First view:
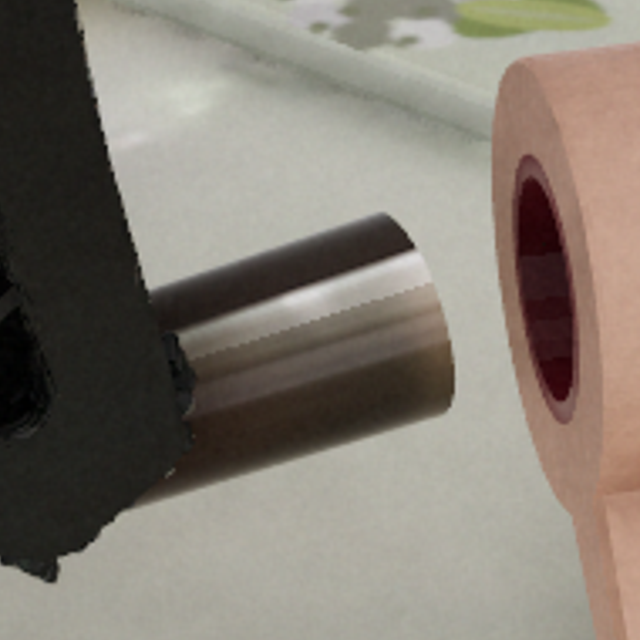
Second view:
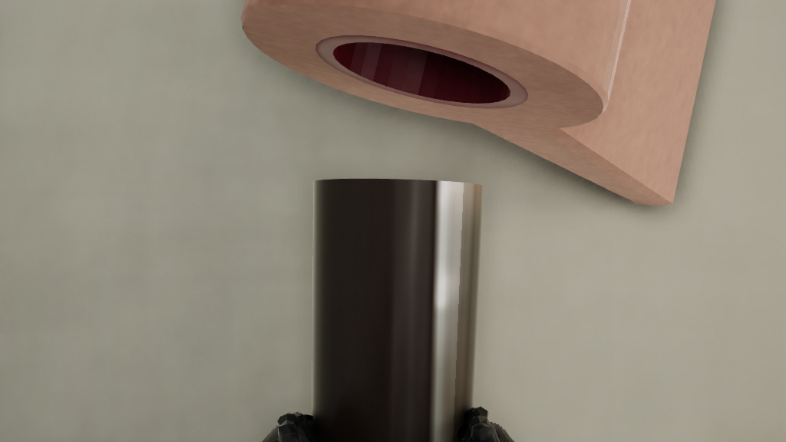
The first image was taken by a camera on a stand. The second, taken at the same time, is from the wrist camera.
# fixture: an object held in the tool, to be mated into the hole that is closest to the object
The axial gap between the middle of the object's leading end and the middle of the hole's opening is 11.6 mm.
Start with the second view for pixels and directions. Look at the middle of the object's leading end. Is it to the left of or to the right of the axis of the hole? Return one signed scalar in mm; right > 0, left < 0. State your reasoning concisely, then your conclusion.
Leading end at (398, 184), hole at (421, 74)
Gap along the axis ≈ 11.6 mm
Pushed straight in, it lands at (424, 76)
Its miss has a component of 3.2 px right
Scale that way ≈ 9.6 px/mm
Offset = 3.2 / 9.6 = 0.3 mm
Answer: 0.3

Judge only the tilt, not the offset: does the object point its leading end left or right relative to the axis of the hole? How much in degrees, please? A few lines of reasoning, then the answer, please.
Leading end at (398, 184)
20 mm back along its center line: (393, 378)
If it were straight, that would be at (352, 374)
The difference has a component of 40.4 px right
At about 9.79 px/mm, that's 40.4 / 9.79 = 4.1 mm
Its back end leans asin(4.1 / 20) = 12° that way, so its leading end points left
Answer: left, 12°

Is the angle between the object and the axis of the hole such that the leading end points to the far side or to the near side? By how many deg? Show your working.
If it were straight, the object would be seen about 83° from end-on
It's seen about 87° from end-on
Its back end leans 87 - 83 = 4° to the far side, so its leading end points to the near side
Answer: near side, 4°
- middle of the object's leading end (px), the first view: (408, 314)
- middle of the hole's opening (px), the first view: (545, 289)
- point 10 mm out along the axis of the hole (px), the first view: (427, 305)
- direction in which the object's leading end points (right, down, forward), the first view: [0.88, -0.29, 0.38]
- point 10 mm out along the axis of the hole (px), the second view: (399, 167)
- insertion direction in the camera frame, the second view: [0.23, -0.97, 0.09]
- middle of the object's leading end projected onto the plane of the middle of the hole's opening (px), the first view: (546, 295)

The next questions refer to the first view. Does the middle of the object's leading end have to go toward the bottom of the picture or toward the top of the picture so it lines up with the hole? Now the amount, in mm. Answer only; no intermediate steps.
up, 0.5 mm
